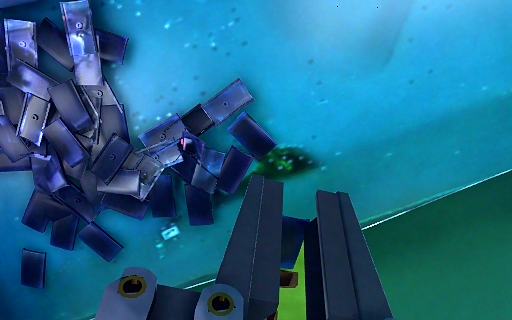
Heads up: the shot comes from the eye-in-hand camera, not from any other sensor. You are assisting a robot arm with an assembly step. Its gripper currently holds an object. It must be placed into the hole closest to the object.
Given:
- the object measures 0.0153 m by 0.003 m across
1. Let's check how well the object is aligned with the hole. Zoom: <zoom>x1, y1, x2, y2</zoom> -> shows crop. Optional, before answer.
<zoom>190, 190, 310, 310</zoom>
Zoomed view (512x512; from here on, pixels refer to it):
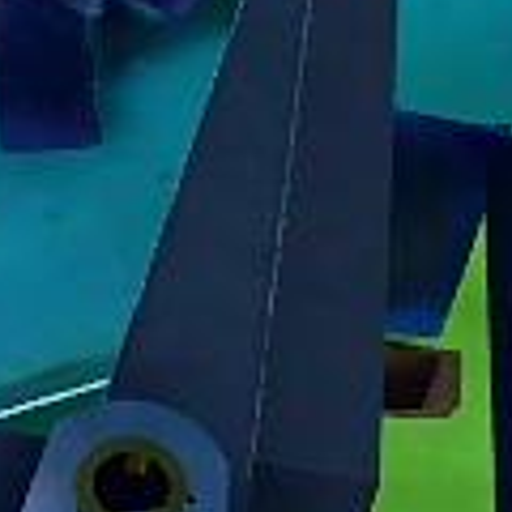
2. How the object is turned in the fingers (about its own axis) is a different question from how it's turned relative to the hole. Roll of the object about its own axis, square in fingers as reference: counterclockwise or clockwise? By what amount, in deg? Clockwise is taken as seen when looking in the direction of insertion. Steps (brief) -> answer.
Across its leading end, its midline runs from (294, 306) to (439, 336)
Square in the fingers, that would run from (294, 306) to (439, 336)
So it's rolled about 0°
Answer: 0°
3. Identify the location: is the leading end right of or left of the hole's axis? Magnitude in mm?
right, 0.5 mm
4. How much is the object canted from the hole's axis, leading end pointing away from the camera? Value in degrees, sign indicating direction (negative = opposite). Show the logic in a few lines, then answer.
Leading end at (366, 321)
20 mm back along its center line: (412, 177)
If it were straight, that would be at (398, 209)
The difference has a component of 37.7 px farther from the camera
At about 8.59 px/mm, that's 37.7 / 8.59 = 4.4 mm
Its tail end leans asin(4.4 / 20) = 13° that way, so its leading end points closer to the camera
Answer: -13
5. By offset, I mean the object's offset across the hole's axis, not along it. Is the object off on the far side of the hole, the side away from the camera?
Yes
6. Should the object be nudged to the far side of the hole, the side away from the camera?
No
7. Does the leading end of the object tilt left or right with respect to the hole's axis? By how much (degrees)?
left, 1°
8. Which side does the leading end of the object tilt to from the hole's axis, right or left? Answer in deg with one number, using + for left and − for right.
1
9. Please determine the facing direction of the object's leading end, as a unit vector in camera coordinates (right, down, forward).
[-0.19, 0.84, 0.51]
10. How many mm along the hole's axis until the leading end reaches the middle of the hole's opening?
3.3 mm
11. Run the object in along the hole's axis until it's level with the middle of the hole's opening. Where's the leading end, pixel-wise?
(362, 337)
